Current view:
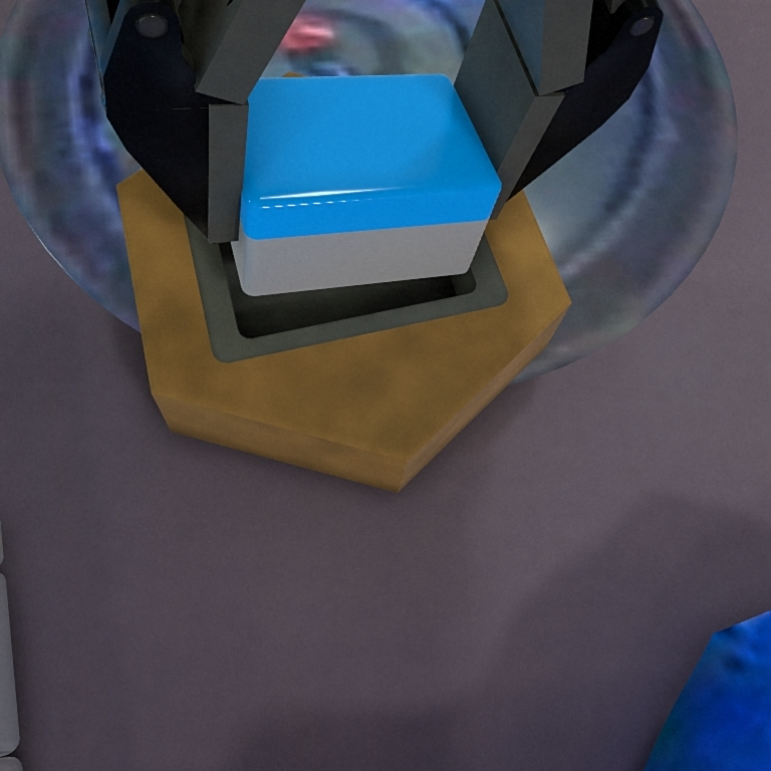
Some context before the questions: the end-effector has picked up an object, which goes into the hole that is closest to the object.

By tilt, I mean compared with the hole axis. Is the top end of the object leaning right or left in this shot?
Right.

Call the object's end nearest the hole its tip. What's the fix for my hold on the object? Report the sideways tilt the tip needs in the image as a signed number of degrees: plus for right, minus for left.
6°

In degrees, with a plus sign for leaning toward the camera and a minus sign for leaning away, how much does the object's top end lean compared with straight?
-8°

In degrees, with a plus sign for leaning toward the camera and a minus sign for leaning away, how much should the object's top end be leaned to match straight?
+8°

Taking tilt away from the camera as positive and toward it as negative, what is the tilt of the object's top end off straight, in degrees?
+8°
